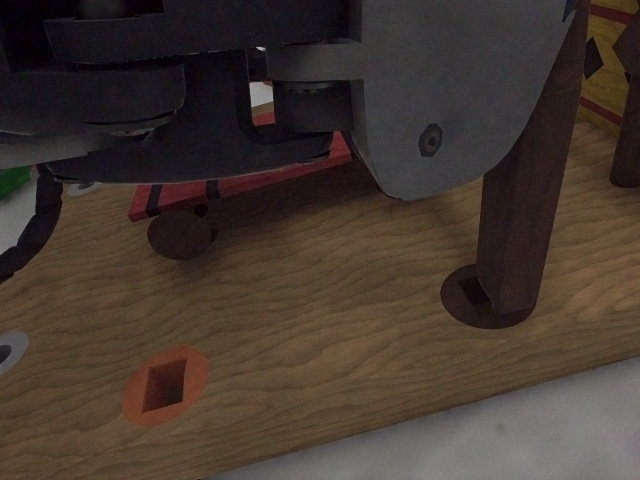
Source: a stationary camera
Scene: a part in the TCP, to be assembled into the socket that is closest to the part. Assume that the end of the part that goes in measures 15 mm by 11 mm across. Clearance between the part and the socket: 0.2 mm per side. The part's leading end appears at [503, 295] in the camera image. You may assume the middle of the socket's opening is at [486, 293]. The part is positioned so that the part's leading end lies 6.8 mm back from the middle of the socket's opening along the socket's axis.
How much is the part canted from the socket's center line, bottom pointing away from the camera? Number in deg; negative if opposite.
-2
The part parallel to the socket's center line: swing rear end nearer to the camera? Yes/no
yes
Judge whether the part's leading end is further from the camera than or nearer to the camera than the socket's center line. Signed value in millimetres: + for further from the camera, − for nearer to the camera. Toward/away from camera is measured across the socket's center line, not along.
-6.5
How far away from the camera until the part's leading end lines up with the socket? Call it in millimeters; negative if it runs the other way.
6.5
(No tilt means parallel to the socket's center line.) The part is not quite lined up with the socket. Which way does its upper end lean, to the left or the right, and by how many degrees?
To the right, 3°
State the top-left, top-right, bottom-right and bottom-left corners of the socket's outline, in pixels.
[458, 281], [493, 272], [518, 306], [479, 317]
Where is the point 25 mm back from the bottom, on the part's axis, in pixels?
[513, 226]
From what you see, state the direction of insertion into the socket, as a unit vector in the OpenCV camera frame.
[0.22, 0.76, 0.61]
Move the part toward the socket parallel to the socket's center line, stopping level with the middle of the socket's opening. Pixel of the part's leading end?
[502, 311]
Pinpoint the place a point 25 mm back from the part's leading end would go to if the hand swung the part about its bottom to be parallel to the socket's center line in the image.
[507, 227]
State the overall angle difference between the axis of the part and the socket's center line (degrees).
4
